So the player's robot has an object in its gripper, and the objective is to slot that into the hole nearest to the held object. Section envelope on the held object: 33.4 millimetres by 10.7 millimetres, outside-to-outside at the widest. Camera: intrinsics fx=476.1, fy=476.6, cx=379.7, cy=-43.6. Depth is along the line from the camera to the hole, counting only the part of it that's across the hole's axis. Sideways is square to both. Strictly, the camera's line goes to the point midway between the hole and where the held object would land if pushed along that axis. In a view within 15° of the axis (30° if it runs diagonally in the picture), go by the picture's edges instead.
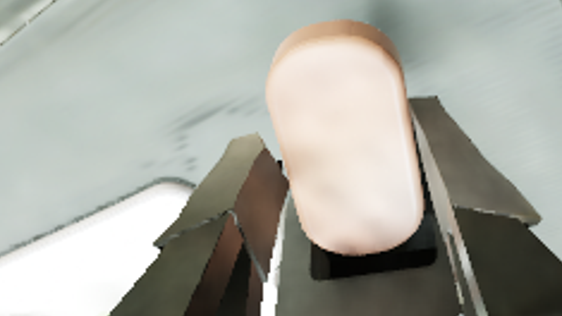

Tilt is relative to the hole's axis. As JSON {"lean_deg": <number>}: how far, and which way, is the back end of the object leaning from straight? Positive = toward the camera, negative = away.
{"lean_deg": -14}
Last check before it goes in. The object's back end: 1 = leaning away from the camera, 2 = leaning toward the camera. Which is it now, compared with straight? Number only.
1
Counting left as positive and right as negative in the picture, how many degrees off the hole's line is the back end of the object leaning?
-8°
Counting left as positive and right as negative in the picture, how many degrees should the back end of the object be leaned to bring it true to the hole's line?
8°
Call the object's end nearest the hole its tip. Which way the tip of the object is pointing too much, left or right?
It points too much to the left.
